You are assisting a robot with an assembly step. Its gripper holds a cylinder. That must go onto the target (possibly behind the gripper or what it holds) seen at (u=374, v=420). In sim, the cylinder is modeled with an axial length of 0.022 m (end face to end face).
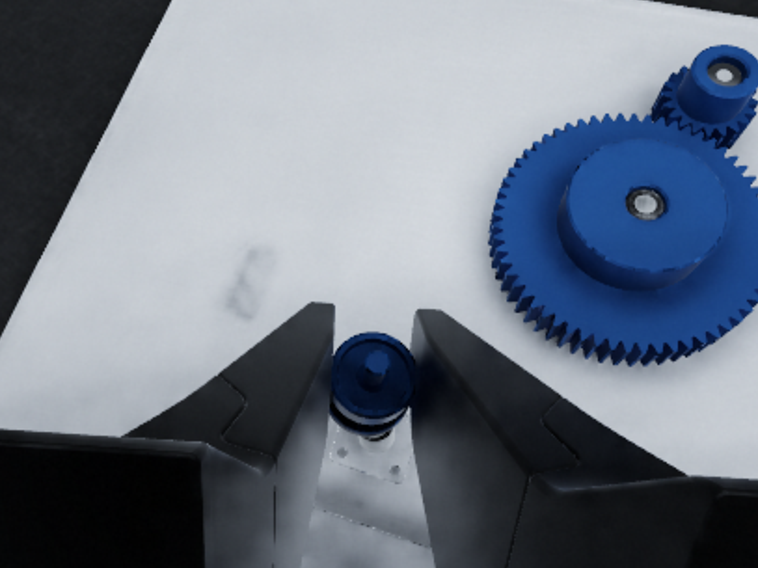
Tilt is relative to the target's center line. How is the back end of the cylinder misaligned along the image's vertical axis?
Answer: Tilted down
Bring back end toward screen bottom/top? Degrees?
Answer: Toward screen top, 3.4°
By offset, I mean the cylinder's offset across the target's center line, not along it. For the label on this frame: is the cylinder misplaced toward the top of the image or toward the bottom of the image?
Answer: Bottom
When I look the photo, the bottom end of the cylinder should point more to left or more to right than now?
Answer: right
